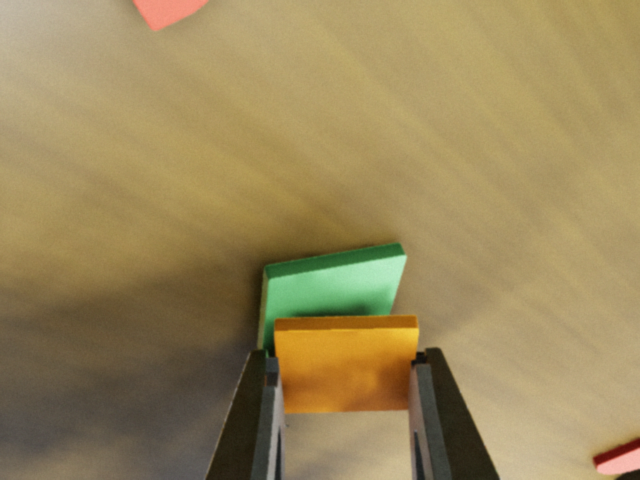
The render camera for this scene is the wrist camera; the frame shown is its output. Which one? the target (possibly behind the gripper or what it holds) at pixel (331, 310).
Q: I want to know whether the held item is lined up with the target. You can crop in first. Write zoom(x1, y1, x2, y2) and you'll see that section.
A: zoom(190, 170, 470, 450)
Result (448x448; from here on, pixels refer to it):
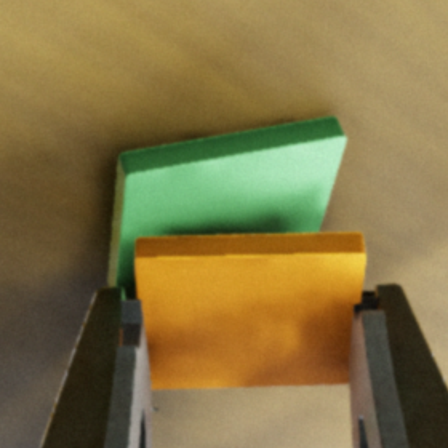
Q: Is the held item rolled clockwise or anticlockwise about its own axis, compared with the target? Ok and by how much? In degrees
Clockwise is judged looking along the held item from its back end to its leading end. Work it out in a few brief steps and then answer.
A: Across its leading end, its midline runs from (139, 305) to (355, 300)
Matched to the target, that would run from (139, 298) to (353, 307)
So it's rolled about 6° anticlockwise
Final answer: Anticlockwise, 6°
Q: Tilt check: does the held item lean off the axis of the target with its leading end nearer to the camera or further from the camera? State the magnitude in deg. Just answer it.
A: Further, 10°
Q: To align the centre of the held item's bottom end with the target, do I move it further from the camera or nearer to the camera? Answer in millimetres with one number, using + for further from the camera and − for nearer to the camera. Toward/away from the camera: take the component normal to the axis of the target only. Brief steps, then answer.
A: Leading end at (247, 303), target at (226, 225)
Gap along the axis ≈ 5.6 mm
Pushed straight on, it lands at (232, 263)
Its miss has a component of 37.1 px further from the camera
Scale that way ≈ 4.51 px/mm
Offset = 37.1 / 4.51 = 8.2 mm
Final answer: -8.2
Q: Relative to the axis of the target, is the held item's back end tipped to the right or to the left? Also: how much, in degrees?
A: Left, 14°
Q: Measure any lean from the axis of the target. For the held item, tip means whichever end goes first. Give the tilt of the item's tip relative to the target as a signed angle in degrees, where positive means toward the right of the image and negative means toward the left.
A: +14°
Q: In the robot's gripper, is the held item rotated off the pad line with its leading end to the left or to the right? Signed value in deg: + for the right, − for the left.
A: -1
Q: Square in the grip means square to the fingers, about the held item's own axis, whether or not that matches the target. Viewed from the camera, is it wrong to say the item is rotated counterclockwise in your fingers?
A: Yes
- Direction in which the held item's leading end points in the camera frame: [-0.02, -0.70, 0.72]
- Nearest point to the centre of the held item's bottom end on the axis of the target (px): (242, 266)
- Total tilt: 17°
